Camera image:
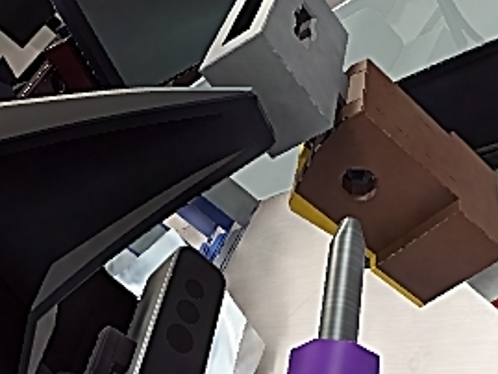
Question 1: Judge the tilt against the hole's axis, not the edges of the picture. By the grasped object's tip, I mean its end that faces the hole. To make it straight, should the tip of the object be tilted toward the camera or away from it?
The tip should be tilted 10° away from the camera.

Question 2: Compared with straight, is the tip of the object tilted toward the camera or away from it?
The tip is tilted 10° toward the camera.

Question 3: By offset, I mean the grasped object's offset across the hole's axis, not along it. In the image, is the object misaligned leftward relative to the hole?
Yes

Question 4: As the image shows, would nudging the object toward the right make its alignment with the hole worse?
No

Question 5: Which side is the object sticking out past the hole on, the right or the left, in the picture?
left

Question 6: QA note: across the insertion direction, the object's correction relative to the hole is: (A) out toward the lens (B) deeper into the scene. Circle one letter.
B

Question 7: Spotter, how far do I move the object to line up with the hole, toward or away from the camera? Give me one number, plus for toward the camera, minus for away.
-4.5 mm
